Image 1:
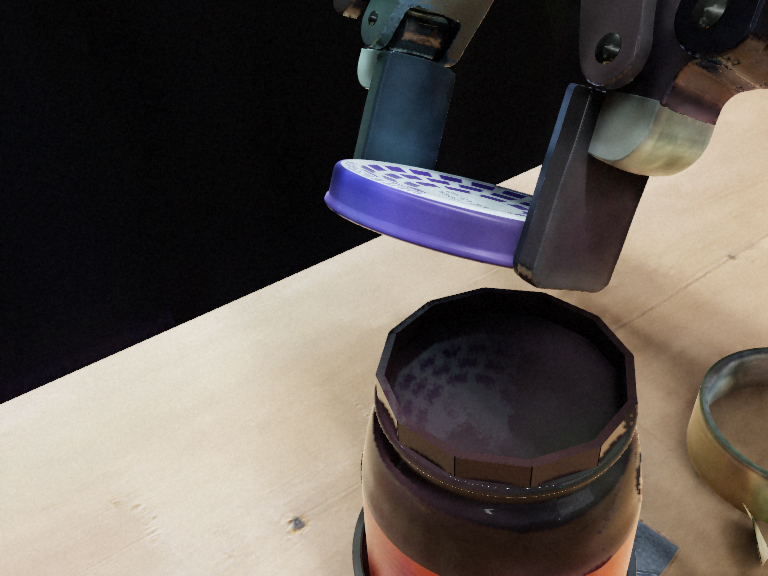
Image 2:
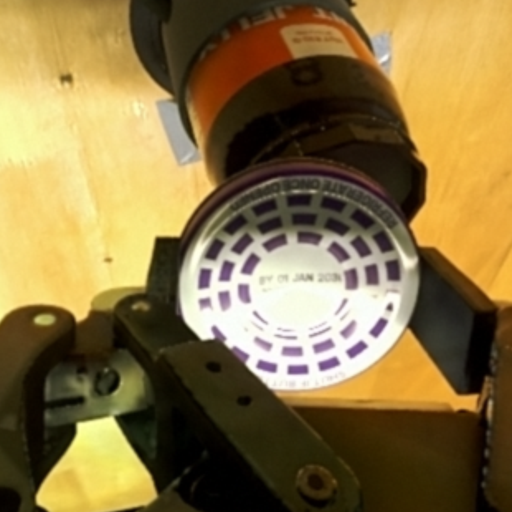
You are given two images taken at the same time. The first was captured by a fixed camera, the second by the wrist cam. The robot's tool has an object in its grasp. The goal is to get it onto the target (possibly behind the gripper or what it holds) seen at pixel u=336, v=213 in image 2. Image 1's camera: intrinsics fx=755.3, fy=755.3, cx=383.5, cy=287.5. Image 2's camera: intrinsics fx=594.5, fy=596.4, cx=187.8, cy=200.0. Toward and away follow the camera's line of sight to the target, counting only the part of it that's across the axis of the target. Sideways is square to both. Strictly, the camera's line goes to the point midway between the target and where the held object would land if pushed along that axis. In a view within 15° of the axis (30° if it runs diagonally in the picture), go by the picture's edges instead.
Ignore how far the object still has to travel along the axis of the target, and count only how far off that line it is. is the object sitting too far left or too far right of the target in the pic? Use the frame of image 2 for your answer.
too far left

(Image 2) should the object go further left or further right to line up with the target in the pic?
further right

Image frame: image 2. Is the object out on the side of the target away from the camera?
No

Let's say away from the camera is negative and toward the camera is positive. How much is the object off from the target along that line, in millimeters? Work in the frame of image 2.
+13 mm

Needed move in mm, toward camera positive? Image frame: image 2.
-13 mm

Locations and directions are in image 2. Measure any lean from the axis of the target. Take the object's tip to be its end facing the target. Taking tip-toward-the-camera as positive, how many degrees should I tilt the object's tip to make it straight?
27 degrees

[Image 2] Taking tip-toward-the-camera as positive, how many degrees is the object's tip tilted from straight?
-27 degrees
